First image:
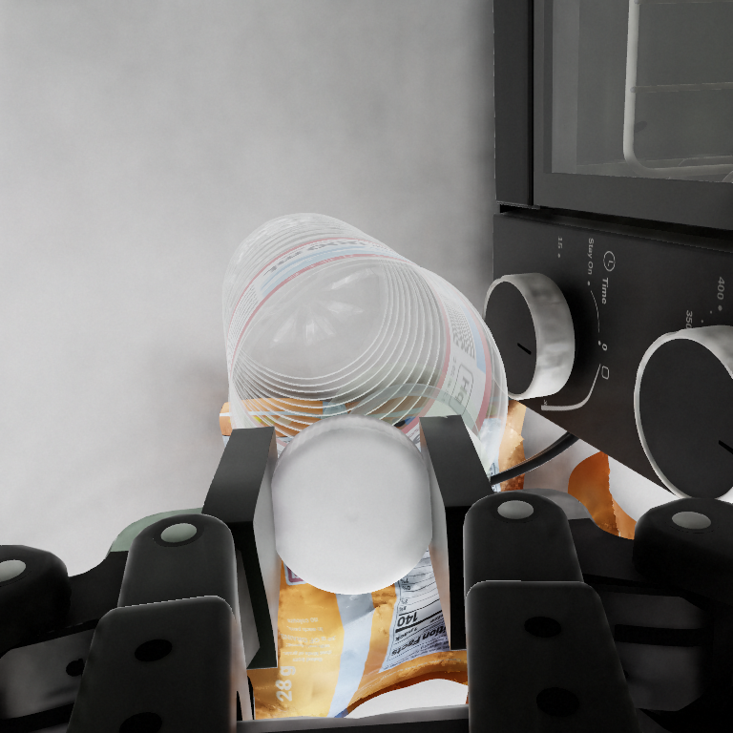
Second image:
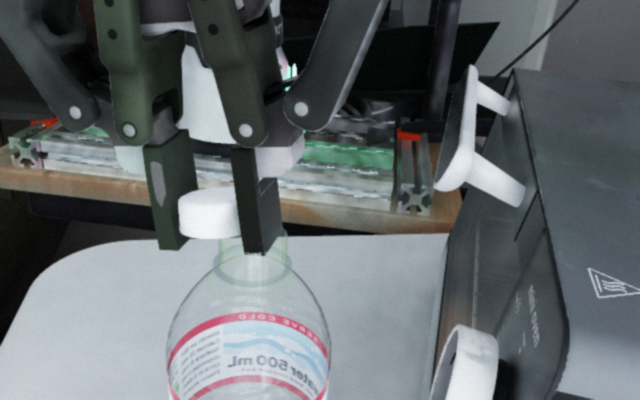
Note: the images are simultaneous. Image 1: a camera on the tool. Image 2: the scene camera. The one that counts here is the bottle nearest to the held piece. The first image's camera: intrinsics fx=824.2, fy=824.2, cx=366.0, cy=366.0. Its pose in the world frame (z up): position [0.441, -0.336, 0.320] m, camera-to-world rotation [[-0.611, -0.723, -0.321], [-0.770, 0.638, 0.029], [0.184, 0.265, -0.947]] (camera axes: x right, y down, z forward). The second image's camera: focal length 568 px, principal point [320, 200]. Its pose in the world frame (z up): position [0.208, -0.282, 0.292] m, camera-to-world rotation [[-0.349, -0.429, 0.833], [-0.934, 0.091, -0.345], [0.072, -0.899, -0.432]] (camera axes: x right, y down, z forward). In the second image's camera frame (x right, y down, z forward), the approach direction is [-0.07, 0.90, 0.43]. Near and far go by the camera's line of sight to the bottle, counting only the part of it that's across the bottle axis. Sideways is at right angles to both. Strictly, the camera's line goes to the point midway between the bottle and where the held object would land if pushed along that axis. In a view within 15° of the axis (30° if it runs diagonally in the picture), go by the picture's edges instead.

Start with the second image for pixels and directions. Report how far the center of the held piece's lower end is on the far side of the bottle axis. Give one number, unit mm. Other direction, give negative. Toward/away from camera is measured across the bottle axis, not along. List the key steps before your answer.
The second image: leading end at [219, 226], bottle at [252, 262]
The first image: leading end at [351, 494], bottle at [408, 458]
Let g be the gap along the axis, d the offset away from the second image's camera, and s the offset to the right in the second image
s ≈ -11.8 mm
In the second image it looks 12.3 mm out along the axis: 0.85 g + 0.53 d + 0.02 s = 12.3
In the first image it looks 0.0 mm out along the axis: 0.43 g - 0.9 d + 0.08 s = 0.0
Solving: g = 11.9 mm, d = 4.6 mm
Final answer: +4.6
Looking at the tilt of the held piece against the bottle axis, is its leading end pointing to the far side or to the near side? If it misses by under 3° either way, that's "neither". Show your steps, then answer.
If it were straight, the held piece would be seen about 61° from end-on
It's seen about 73° from end-on
Its rear end leans 73 - 61 = 12° to the far side, so its leading end points to the near side
Final answer: near side
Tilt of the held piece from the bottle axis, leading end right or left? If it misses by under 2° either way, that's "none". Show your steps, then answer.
Leading end at [219, 226]
10 mm back along its center line: [217, 198]
If it were straight, that would be at [219, 200]
The difference has a component of 2.1 px left
At about 2.94 px/mm, that's 2.1 / 2.94 = 0.7 mm
Its rear end leans asin(0.7 / 10) = 4° that way, so its leading end points right
Final answer: right
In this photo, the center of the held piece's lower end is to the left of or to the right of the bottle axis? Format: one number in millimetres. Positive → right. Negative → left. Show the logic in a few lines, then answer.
Leading end at [219, 226], bottle at [252, 262]
Gap along the axis ≈ 11.9 mm
Pushed straight on, it lands at [219, 255]
Its miss has a component of 33.3 px left
Scale that way ≈ 2.82 px/mm
Offset = 33.3 / 2.82 = 11.8 mm
Final answer: -11.8
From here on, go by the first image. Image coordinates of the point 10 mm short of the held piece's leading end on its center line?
[352, 512]
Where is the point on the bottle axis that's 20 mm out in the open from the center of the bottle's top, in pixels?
[437, 504]
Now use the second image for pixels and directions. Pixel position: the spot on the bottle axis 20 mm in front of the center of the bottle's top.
[253, 212]
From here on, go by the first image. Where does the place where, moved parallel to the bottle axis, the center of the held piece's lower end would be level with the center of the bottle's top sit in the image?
[340, 467]
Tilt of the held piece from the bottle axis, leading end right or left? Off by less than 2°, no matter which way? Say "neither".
right
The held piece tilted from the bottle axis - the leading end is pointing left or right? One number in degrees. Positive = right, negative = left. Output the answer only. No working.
+4
